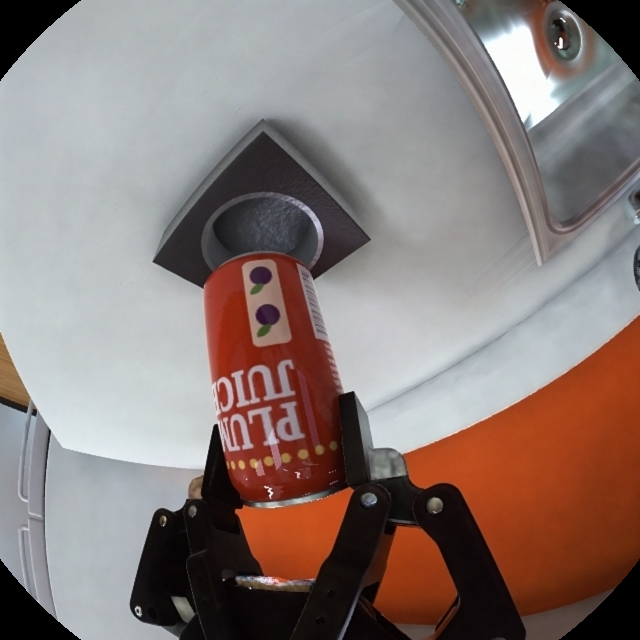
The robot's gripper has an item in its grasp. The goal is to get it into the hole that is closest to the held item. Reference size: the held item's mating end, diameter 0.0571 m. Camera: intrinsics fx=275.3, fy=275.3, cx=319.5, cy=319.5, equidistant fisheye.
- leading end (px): [256, 279]
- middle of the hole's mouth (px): [262, 247]
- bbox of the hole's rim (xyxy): [207, 197, 317, 286]
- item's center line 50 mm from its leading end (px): [273, 371]
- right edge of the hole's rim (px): [317, 245]
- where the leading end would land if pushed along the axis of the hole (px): [256, 267]
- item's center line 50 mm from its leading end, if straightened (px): [261, 363]
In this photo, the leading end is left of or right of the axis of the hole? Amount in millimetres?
left, 3.9 mm
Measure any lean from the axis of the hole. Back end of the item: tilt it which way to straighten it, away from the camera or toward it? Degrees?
Toward the camera, 13.1°
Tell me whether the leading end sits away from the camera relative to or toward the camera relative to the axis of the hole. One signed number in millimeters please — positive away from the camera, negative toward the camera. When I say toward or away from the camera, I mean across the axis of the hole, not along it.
14.0
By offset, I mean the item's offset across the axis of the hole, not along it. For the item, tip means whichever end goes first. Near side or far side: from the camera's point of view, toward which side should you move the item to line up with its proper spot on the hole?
Near side
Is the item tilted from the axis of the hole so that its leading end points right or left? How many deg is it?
left, 5.6°
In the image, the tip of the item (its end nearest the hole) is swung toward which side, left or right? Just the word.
left
